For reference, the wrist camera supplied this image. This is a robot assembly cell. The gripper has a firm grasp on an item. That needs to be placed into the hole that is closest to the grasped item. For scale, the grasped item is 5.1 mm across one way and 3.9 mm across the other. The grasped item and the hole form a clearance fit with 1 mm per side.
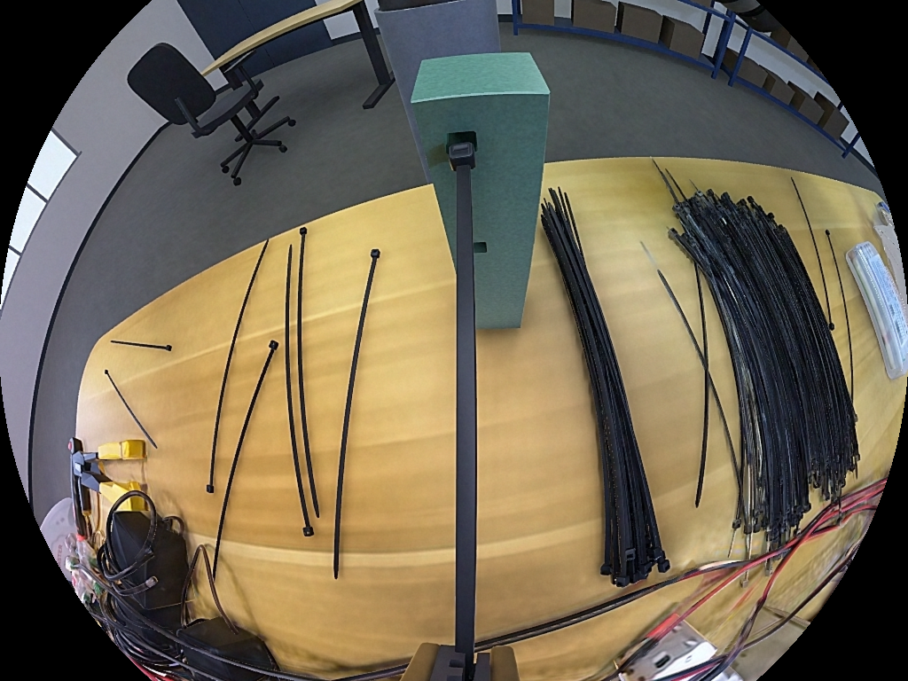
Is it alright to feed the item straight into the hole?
Not yet. Roll the item 5° clockwise, as seen from its back end. Then push it straight in.
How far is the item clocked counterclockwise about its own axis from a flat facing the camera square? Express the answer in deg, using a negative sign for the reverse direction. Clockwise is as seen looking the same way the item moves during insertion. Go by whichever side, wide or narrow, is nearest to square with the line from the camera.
+11
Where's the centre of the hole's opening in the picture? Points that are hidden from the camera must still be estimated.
[460, 142]
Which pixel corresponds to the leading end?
[462, 149]
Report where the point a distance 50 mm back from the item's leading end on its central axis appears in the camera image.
[465, 392]
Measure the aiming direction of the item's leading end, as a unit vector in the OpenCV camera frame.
[0.00, -0.95, 0.31]
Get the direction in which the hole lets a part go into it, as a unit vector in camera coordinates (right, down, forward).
[0.01, -0.95, 0.32]
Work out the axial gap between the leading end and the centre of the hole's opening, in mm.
2.5 mm
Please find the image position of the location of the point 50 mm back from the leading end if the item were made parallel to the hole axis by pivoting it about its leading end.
[461, 392]
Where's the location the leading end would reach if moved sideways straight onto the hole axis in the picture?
[460, 149]
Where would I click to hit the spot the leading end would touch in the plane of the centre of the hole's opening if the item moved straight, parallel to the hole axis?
[462, 142]
